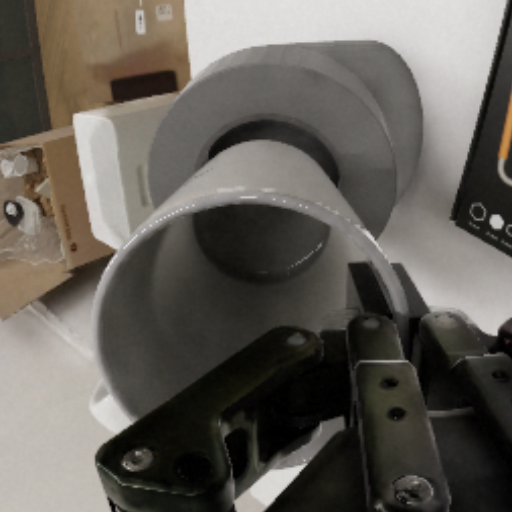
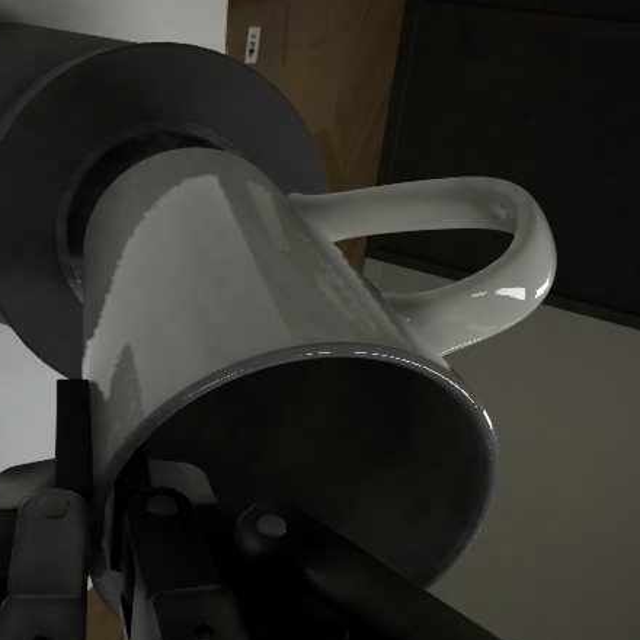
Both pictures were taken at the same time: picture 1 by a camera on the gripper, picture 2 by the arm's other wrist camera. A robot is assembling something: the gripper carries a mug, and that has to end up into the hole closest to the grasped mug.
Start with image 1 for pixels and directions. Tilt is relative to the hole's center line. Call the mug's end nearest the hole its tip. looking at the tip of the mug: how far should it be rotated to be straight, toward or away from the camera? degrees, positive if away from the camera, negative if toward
-14°

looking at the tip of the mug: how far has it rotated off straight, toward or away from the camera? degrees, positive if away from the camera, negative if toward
+14°

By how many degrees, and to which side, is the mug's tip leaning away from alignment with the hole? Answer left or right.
2 degrees, left
